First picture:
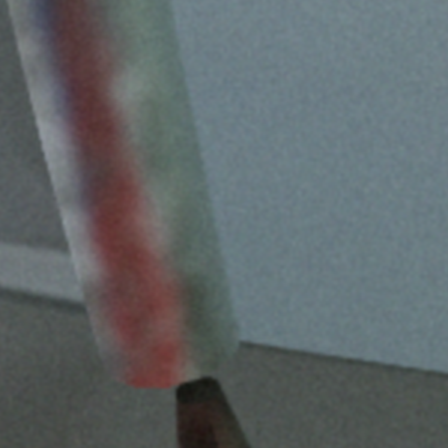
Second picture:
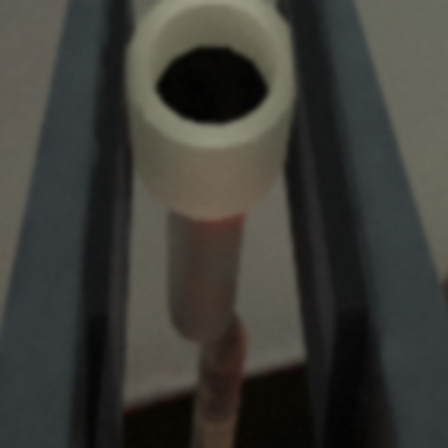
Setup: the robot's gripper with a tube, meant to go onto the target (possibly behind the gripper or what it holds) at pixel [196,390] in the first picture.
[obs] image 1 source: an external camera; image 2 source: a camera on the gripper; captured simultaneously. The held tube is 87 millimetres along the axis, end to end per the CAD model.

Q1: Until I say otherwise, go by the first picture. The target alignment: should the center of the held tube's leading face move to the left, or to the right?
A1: right
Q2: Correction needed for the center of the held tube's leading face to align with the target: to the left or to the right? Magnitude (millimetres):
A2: 1.2 mm right
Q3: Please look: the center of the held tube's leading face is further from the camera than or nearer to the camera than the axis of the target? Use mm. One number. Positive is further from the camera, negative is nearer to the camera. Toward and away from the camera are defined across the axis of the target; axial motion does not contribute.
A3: 4.8
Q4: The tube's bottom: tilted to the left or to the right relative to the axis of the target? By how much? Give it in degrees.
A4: 0°
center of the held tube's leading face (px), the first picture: (171, 348)
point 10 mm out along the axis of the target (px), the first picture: (170, 286)
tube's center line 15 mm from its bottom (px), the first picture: (132, 189)
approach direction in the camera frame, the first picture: [0.16, 0.93, 0.34]
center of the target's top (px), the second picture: (226, 318)
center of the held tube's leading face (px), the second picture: (201, 304)
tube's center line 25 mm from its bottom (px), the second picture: (204, 251)
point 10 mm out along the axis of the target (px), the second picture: (228, 299)
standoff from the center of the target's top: 1.7 mm
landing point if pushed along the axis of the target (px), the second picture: (201, 307)
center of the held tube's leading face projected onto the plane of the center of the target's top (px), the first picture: (175, 364)
